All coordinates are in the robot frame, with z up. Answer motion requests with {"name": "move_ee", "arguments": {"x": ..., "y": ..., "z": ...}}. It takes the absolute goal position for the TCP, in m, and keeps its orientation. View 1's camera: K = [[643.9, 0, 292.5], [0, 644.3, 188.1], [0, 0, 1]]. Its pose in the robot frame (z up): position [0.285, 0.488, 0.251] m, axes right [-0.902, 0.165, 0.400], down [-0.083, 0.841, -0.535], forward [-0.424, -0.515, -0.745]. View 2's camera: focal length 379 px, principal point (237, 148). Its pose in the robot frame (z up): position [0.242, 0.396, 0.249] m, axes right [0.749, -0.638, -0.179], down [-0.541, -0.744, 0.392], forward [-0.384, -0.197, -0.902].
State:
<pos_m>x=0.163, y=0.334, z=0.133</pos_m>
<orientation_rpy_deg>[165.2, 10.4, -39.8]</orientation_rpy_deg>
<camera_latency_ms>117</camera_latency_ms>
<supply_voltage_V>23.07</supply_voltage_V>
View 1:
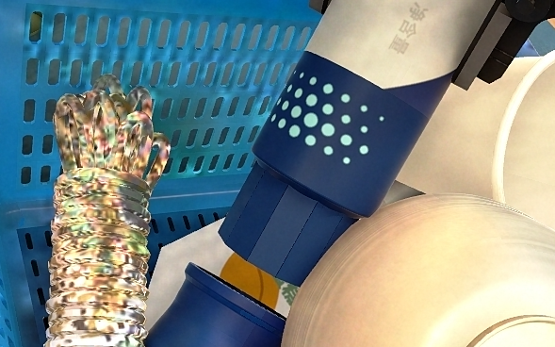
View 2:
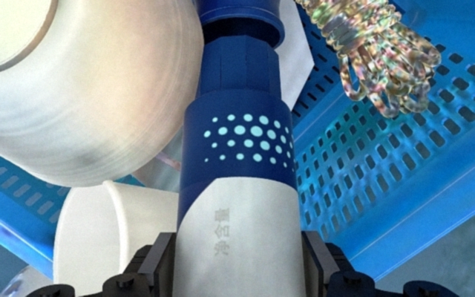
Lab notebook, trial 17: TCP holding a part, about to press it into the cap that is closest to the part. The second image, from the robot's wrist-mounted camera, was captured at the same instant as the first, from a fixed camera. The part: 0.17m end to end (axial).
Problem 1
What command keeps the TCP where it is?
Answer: {"name": "move_ee", "arguments": {"x": 0.163, "y": 0.334, "z": 0.133}}
